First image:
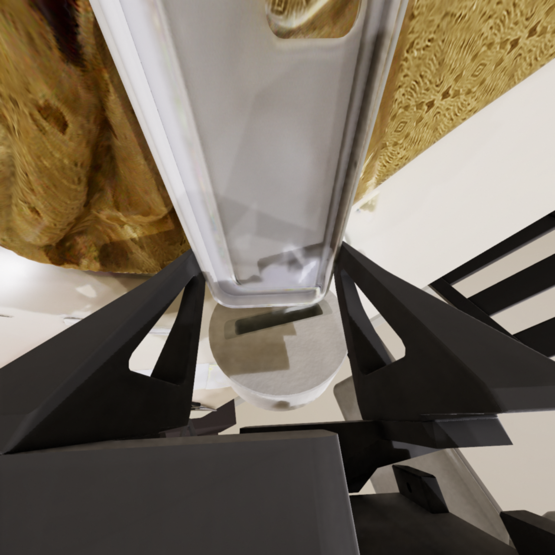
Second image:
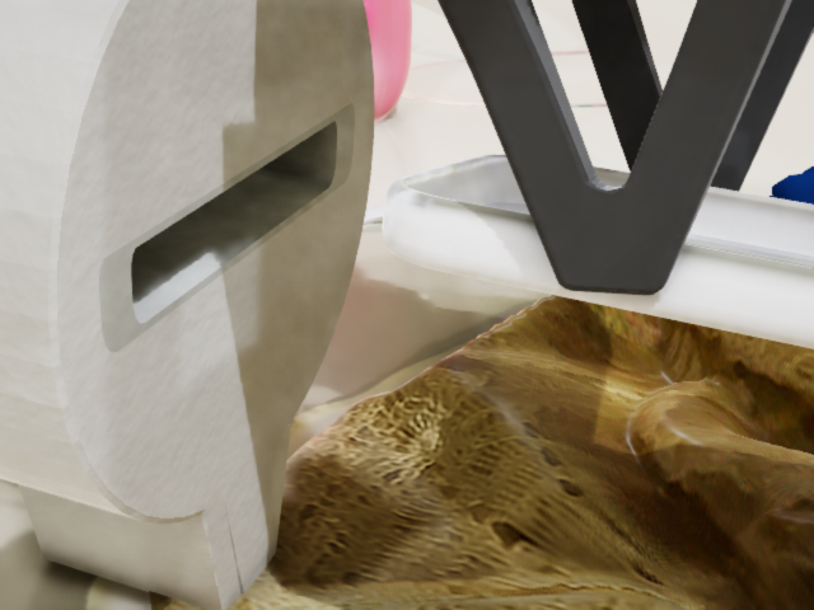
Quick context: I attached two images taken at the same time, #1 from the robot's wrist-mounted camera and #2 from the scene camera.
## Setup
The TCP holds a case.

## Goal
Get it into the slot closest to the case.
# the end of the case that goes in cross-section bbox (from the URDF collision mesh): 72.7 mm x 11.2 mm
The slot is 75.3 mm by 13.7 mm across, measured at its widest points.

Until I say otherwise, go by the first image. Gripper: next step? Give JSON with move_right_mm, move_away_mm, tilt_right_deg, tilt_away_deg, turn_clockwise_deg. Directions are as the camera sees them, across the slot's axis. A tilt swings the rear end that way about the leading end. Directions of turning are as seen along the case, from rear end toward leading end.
{"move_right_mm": 6.0, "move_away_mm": 8.7, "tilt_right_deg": 1, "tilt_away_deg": 0, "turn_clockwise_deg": -13}
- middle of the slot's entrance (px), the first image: (279, 317)
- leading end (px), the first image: (271, 301)
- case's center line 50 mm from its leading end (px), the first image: (268, 238)
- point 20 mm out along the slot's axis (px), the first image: (279, 302)
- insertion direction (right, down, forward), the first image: [0.00, 0.71, 0.71]
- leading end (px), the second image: (434, 194)
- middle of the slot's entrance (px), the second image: (248, 212)
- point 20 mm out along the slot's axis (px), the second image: (348, 232)
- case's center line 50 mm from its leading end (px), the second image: (719, 248)
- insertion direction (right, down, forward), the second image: [-0.92, -0.20, 0.33]
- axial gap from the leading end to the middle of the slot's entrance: 33 mm
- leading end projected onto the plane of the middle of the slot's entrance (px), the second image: (268, 162)
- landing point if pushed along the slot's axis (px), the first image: (272, 326)
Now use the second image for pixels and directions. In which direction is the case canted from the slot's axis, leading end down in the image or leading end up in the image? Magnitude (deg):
0°
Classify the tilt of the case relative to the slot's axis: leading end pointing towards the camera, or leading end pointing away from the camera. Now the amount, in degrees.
towards, 1°
